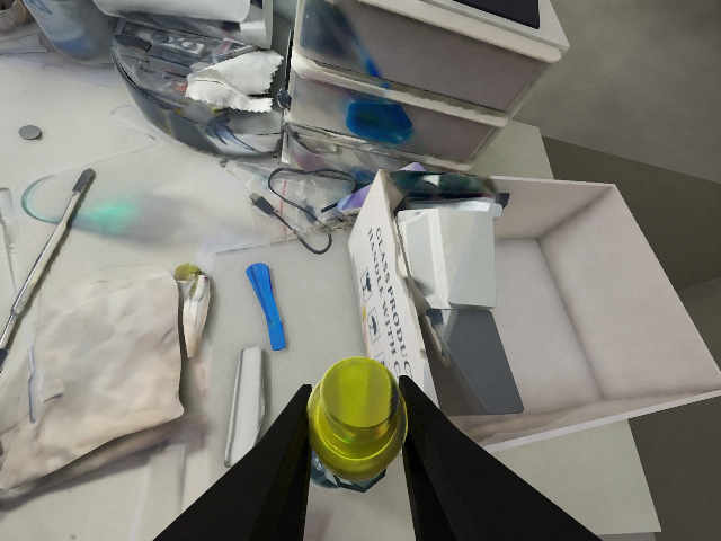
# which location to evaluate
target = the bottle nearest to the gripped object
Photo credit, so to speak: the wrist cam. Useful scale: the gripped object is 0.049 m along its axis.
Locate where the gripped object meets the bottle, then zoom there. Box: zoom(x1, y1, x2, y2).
zoom(270, 271, 540, 541)
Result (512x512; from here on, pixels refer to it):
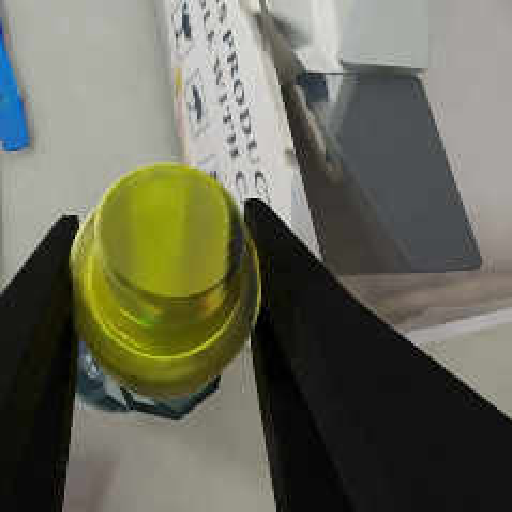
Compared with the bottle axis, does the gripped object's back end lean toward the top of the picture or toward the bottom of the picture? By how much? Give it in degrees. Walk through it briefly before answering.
Leading end at (161, 302)
30 mm back along its center line: (165, 265)
If it were straight, that would be at (217, 303)
The difference has a component of 37.4 px toward the top of the picture
At about 8.13 px/mm, that's 37.4 / 8.13 = 4.6 mm
Its back end leans asin(4.6 / 30) = 9° that way, so its leading end points toward the bottom of the picture
=> up, 9°
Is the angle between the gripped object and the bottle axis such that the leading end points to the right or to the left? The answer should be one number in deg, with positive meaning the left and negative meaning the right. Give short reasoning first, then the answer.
Leading end at (161, 302)
30 mm back along its center line: (165, 265)
If it were straight, that would be at (217, 303)
The difference has a component of 49.1 px to the left
At about 7.12 px/mm, that's 49.1 / 7.12 = 6.9 mm
Its back end leans asin(6.9 / 30) = 13° that way, so its leading end points to the right
=> -13
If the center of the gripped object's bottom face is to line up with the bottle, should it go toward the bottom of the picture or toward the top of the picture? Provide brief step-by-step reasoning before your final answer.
Leading end at (161, 302), bottle at (168, 346)
Gap along the axis ≈ 10.8 mm
Pushed straight on, it lands at (146, 302)
Its miss has a component of 44.7 px toward the top of the picture
Scale that way ≈ 5.96 px/mm
Offset = 44.7 / 5.96 = 7.5 mm
=> down
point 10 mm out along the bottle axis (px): (183, 350)
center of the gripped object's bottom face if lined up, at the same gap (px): (185, 350)
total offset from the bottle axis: 8.7 mm
